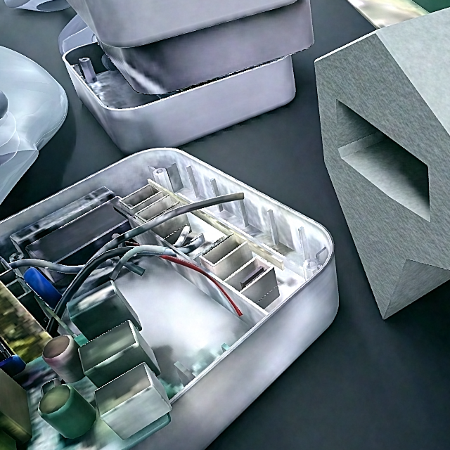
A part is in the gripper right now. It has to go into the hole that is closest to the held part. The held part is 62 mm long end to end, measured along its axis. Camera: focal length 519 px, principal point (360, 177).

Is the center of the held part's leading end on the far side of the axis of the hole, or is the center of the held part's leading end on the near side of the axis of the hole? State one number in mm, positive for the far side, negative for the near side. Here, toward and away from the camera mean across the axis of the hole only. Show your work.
Leading end at (144, 344), hole at (378, 159)
Gap along the axis ≈ 63.9 mm
Pushed straight in, it lands at (377, 224)
Its miss has a component of 29.0 px to the far side
Scale that way ≈ 1.76 px/mm
Offset = 29.0 / 1.76 = 16.5 mm
Final answer: 16.5

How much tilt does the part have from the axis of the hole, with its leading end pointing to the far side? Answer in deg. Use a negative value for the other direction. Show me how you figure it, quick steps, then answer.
Leading end at (144, 344)
20 mm back along its center line: (50, 397)
If it were straight, that would be at (45, 394)
The difference has a component of 2.4 px to the far side
At about 1.07 px/mm, that's 2.4 / 1.07 = 2.2 mm
Its rear end leans asin(2.2 / 20) = 6° that way, so its leading end points to the near side
Final answer: -6

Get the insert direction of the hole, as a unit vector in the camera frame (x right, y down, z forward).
[0.82, -0.37, 0.44]

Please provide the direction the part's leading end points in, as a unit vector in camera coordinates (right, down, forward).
[0.83, -0.45, 0.34]
